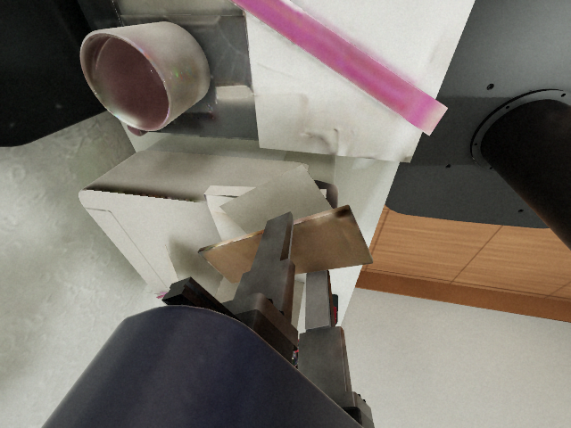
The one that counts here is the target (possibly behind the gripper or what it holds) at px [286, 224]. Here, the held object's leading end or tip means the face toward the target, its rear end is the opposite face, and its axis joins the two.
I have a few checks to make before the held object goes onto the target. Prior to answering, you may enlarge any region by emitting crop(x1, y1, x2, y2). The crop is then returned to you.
crop(110, 70, 350, 310)
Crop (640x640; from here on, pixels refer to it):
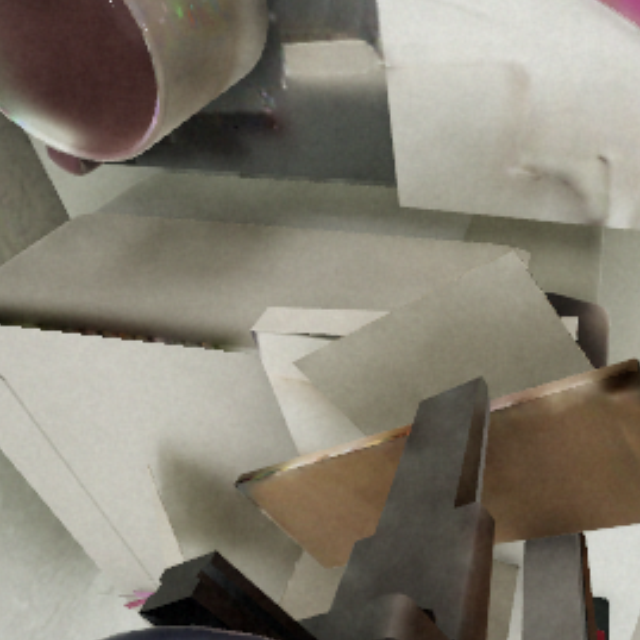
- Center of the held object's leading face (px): [447, 484]
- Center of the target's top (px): [471, 411]
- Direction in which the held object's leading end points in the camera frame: [0.20, -0.61, 0.76]
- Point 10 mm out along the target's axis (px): [466, 430]
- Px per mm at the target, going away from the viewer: 1.8
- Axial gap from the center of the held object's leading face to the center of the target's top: 42.9 mm
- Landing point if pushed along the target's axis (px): [473, 392]
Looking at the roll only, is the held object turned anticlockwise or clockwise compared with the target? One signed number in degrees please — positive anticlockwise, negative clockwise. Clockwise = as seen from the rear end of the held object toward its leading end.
-5
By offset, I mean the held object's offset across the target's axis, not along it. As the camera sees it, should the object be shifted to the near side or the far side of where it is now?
the far side
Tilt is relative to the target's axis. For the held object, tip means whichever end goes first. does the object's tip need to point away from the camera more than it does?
no
